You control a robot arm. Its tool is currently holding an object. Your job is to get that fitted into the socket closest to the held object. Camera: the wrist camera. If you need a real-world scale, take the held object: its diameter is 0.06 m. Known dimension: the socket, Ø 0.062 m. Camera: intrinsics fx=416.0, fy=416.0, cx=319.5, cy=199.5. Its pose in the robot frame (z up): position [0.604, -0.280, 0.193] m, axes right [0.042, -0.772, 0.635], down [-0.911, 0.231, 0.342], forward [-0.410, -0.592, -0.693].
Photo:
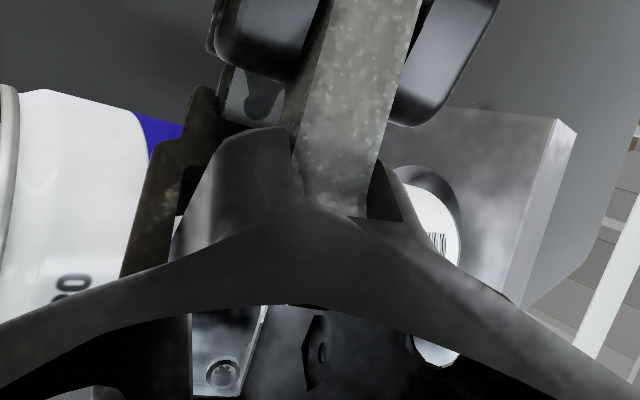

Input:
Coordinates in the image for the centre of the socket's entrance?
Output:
[405, 222]
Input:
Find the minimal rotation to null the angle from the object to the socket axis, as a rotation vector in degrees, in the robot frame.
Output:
[1, 0, 0]
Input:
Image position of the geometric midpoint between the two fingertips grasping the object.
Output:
[199, 209]
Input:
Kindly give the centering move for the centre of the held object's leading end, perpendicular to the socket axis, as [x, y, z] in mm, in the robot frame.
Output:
[8.3, -3.2, -12.1]
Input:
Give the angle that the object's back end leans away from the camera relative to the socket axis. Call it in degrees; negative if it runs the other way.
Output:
1
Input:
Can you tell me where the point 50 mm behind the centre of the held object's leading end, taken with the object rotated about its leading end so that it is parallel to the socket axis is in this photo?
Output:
[340, 242]
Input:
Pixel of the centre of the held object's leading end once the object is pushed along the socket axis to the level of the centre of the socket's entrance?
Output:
[417, 247]
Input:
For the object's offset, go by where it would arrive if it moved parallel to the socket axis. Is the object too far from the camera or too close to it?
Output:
Too close to the camera, by 9 mm.
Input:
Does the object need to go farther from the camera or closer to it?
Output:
Farther from the camera, by 9 mm.
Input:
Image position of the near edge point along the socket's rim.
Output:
[460, 226]
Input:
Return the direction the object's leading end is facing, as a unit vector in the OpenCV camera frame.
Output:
[0.72, 0.13, 0.68]
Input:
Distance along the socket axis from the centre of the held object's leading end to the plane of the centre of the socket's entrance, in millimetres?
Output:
10 mm
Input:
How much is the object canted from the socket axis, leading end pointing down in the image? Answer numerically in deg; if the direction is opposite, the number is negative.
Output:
1
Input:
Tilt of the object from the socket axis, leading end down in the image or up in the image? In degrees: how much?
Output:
Down, 1 degree
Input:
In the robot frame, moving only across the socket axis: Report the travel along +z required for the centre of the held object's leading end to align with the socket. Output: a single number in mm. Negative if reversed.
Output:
-12
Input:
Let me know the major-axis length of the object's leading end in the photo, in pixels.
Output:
116 px
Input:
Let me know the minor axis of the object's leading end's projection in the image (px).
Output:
98 px
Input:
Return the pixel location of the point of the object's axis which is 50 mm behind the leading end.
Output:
[338, 240]
